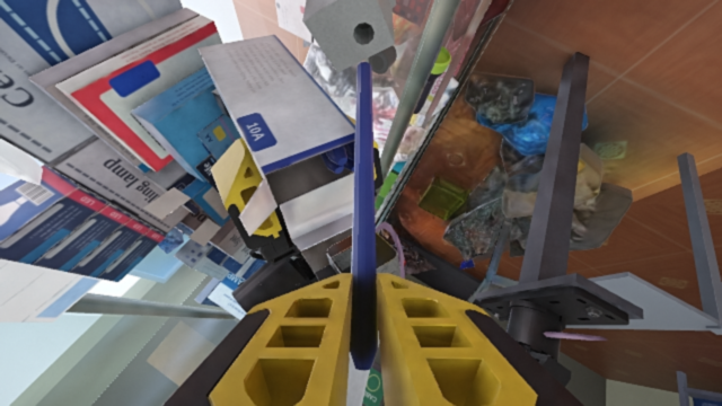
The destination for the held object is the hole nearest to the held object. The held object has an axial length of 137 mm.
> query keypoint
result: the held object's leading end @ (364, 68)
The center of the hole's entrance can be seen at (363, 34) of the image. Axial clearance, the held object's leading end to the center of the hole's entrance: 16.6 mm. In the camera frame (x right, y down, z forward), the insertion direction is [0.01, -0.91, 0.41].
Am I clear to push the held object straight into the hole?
Not yet. Tilt the held object's tail end 6.6° toward the camera, pivoting on its leading end. Shift the held object 7 mm toward the camera. Then guide it straight in.
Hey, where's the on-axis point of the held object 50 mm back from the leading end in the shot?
(364, 151)
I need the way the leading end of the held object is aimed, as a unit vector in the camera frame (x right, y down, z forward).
[0.01, -0.95, 0.31]
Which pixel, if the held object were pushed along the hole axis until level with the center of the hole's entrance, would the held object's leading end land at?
(364, 48)
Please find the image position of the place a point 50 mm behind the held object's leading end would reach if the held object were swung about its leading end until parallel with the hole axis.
(363, 144)
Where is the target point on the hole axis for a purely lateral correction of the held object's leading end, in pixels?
(363, 54)
